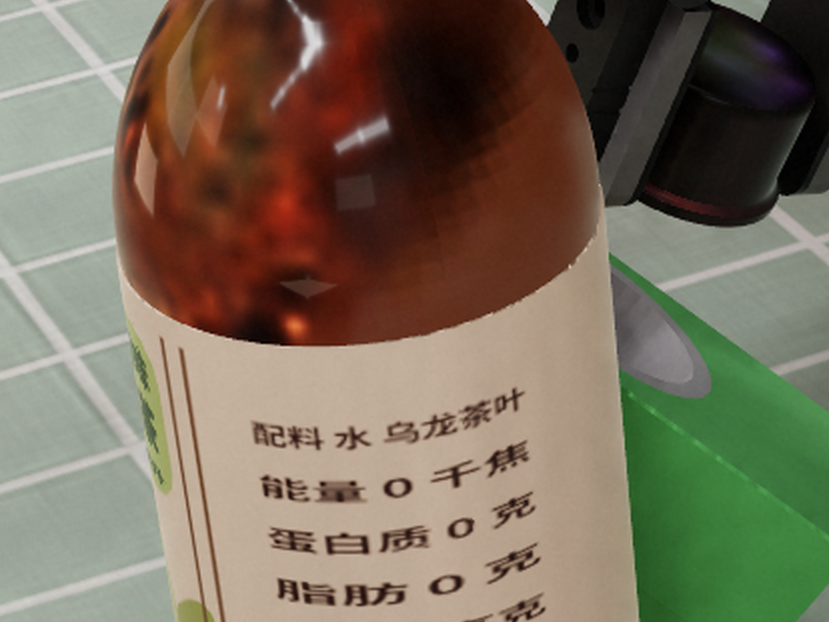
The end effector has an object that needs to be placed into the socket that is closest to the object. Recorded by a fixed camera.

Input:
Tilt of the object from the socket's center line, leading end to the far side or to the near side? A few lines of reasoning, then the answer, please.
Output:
If it were straight, the object would be seen about 76° from end-on
It's seen about 62° from end-on
Its back end leans 76 - 62 = 14° to the near side, so its leading end points to the far side
Answer: far side
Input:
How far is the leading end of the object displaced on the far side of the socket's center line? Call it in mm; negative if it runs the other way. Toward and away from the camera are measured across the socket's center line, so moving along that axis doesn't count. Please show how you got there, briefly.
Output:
Leading end at (673, 161), socket at (601, 305)
Gap along the axis ≈ 24.1 mm
Pushed straight in, it lands at (579, 279)
Its miss has a component of 6.9 px to the far side
Scale that way ≈ 1.86 px/mm
Offset = 6.9 / 1.86 = 3.7 mm
Answer: 3.7
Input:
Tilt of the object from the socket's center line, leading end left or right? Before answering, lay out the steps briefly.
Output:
Leading end at (673, 161)
20 mm back along its center line: (725, 55)
If it were straight, that would be at (754, 61)
The difference has a component of 26.2 px left
At about 6.64 px/mm, that's 26.2 / 6.64 = 3.9 mm
Its back end leans asin(3.9 / 20) = 11° that way, so its leading end points right
Answer: right
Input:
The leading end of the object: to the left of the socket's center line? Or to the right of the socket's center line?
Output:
left
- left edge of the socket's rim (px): (511, 233)
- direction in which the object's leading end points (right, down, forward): [-0.34, 0.77, 0.54]
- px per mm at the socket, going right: 6.5
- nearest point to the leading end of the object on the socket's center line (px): (696, 187)
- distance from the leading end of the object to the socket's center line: 6.4 mm
